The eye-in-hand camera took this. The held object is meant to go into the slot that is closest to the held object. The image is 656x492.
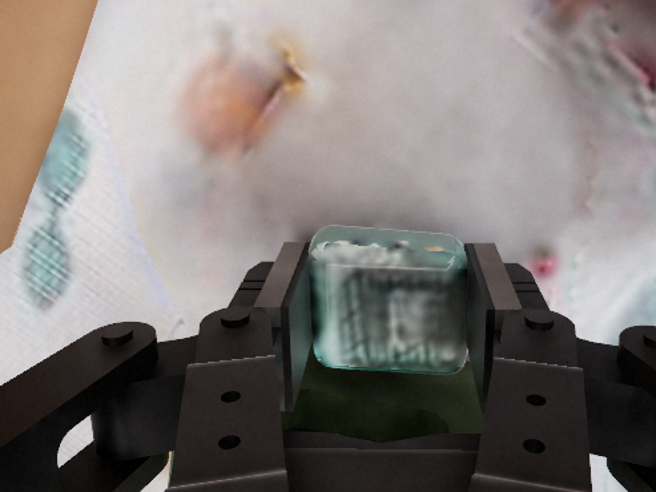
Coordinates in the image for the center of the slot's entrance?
(364, 424)
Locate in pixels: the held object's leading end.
(389, 360)
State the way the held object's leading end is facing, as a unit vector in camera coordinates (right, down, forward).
[-0.06, 0.96, 0.26]
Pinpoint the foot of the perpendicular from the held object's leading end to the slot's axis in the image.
(370, 397)
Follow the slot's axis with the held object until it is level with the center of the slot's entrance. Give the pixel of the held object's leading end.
(384, 384)
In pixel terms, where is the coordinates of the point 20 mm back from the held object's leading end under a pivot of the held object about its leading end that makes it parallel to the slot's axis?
(404, 284)
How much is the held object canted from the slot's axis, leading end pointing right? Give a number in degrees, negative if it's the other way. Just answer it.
7
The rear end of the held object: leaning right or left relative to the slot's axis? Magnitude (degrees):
7° left
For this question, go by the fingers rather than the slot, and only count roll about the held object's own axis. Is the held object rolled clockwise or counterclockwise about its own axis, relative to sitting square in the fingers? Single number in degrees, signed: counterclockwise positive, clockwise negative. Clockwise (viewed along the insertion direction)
0
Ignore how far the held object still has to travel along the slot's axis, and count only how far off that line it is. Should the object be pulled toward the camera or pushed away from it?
pulled
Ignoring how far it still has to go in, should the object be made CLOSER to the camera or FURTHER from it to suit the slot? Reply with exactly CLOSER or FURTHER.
CLOSER
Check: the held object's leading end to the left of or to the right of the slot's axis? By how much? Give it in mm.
2.6 mm right
